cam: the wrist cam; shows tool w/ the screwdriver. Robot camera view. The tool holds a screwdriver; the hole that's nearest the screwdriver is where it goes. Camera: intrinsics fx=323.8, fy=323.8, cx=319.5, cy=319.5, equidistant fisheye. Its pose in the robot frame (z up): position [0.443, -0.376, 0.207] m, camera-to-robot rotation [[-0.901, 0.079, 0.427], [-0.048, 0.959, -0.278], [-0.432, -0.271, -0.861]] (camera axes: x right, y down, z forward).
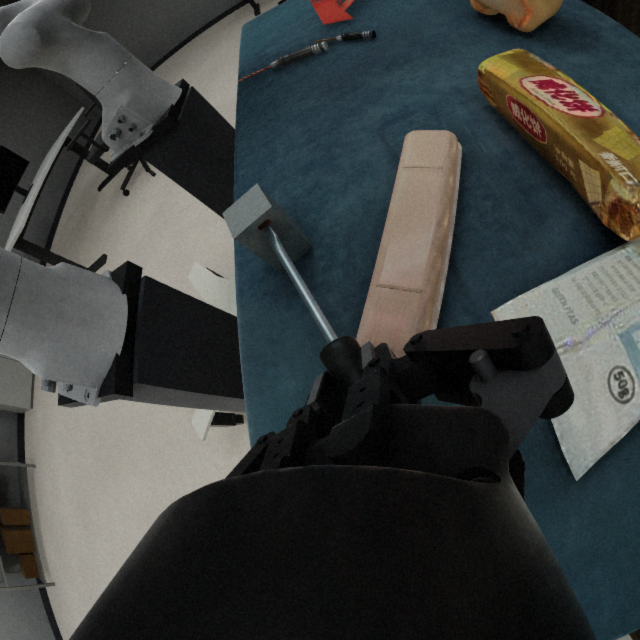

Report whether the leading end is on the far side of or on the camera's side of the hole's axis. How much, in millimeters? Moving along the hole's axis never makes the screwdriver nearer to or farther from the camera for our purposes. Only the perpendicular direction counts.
2.5 mm to the far side
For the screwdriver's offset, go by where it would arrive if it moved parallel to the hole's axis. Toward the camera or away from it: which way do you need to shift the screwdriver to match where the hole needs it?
Toward
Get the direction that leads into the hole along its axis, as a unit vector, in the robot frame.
[0.53, -0.85, 0.00]
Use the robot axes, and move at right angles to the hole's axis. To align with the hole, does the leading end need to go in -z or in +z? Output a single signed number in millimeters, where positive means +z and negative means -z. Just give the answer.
2.5
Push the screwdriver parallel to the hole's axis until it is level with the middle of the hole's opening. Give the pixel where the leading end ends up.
(265, 226)
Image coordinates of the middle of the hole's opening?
(264, 224)
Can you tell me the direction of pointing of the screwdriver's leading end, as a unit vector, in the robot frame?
[0.55, -0.84, -0.01]
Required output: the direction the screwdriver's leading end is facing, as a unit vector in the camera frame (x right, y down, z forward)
[-0.45, -0.76, 0.47]
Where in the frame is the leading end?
(267, 229)
